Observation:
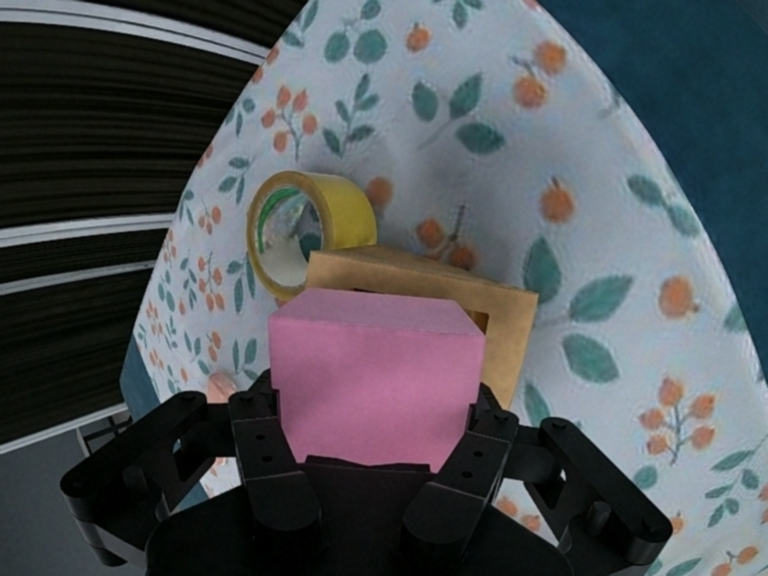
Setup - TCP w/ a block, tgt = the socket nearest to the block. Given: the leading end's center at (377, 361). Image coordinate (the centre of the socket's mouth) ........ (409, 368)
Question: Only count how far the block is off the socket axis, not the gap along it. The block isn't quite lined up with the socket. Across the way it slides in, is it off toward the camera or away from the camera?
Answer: toward

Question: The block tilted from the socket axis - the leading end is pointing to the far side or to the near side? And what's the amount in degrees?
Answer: near side, 4°

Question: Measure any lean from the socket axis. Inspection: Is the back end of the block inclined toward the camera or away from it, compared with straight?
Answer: The back end is inclined 4° away from the camera.

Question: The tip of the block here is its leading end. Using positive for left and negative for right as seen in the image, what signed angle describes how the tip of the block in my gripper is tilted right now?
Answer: -2°

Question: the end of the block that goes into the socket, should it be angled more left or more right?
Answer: left

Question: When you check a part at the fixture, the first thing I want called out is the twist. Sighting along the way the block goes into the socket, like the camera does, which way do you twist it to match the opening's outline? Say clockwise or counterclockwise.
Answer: clockwise
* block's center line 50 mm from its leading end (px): (373, 412)
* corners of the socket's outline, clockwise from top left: (350, 287), (492, 313), (460, 437), (328, 417)
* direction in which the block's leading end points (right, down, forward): [0.02, -0.18, 0.98]
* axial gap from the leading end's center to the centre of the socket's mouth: 6.1 mm
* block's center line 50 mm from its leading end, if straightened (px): (375, 403)
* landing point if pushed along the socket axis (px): (378, 358)
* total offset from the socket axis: 17.0 mm
